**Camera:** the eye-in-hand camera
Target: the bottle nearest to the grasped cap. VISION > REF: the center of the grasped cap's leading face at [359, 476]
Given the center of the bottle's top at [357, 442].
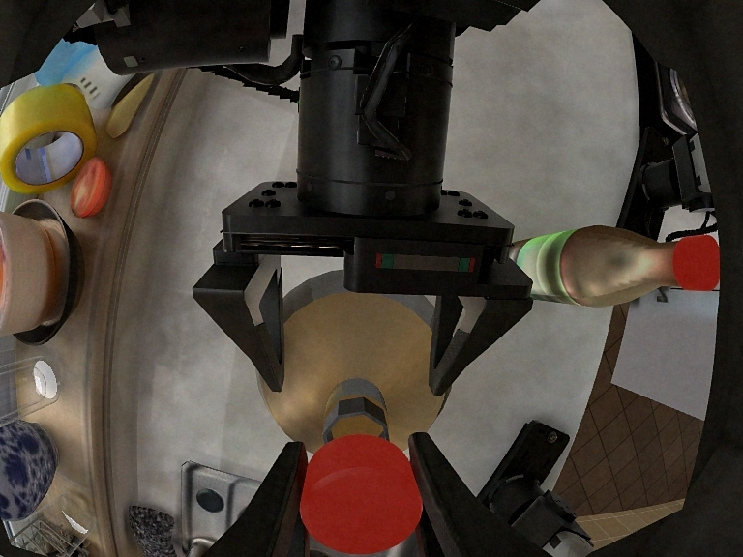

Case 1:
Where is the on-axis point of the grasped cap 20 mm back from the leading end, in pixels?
[361, 516]

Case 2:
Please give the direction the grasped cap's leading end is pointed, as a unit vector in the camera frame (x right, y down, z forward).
[-0.06, -0.01, 1.00]

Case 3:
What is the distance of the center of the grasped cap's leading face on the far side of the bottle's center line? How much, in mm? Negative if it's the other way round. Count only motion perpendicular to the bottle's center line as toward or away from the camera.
-2.5

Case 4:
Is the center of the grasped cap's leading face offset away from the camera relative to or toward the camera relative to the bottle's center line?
Toward

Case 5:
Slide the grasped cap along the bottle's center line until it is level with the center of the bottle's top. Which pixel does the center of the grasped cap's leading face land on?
[357, 436]

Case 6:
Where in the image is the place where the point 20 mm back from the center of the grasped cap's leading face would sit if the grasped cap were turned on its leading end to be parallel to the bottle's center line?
[361, 516]

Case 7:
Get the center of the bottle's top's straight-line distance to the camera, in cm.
13.9 cm

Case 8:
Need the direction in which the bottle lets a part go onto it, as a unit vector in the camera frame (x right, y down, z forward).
[-0.05, -0.01, 1.00]

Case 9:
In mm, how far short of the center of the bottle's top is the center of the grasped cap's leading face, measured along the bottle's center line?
29.3 mm
